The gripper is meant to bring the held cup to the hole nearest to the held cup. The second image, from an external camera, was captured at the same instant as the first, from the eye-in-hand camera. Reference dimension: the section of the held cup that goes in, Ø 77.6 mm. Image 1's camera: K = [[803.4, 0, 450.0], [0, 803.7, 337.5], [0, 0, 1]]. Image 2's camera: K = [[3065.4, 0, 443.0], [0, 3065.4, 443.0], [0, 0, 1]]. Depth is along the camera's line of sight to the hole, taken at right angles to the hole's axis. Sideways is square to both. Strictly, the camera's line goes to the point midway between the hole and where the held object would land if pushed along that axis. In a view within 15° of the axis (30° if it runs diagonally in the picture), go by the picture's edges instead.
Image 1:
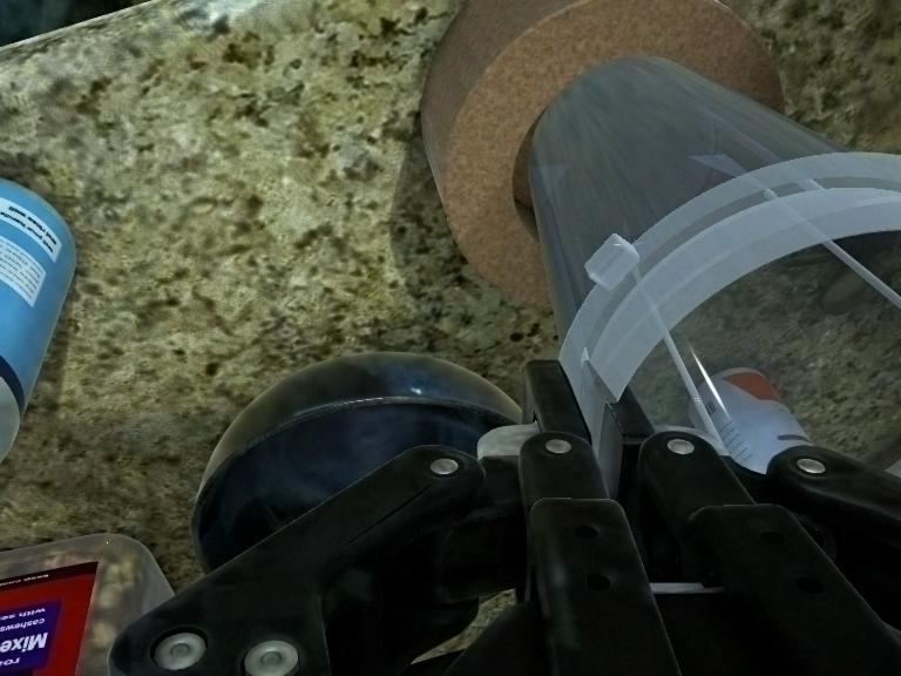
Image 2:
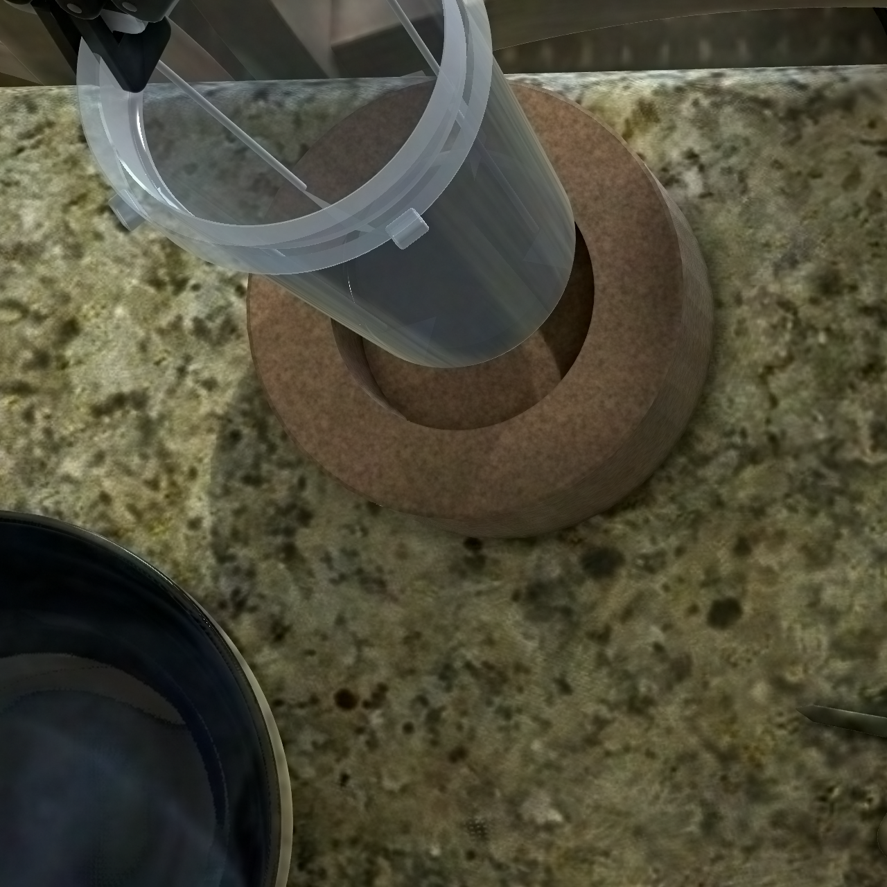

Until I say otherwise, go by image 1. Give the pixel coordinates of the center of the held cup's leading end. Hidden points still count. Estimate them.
(626, 156)

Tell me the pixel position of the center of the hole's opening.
(615, 171)

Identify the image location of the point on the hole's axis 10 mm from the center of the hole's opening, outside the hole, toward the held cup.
(624, 184)

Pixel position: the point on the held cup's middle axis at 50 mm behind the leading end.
(666, 213)

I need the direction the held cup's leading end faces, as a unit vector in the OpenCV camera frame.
[-0.07, -0.54, 0.84]

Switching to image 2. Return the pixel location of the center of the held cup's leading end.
(458, 252)

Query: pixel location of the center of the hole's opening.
(460, 295)

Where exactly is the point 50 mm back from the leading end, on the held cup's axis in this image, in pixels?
(406, 196)

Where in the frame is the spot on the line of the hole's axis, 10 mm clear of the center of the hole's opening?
(452, 289)

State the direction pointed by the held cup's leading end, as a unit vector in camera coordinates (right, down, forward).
[0.30, 0.25, 0.92]

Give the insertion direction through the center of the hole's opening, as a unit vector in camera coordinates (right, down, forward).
[0.24, 0.13, 0.96]

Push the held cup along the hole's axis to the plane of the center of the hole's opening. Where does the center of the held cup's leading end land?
(467, 258)

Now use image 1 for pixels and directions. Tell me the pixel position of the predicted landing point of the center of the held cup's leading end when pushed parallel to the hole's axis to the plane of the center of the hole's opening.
(616, 144)

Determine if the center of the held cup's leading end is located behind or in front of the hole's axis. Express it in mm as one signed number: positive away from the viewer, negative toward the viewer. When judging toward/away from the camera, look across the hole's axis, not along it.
-9.4

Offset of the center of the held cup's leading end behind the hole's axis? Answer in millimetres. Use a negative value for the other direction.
-9.4

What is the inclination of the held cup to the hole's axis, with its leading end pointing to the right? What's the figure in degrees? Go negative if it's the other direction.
1

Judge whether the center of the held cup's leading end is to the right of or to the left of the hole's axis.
Right

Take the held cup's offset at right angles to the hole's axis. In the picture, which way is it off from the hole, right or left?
right

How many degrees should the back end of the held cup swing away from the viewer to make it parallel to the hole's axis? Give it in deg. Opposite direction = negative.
8
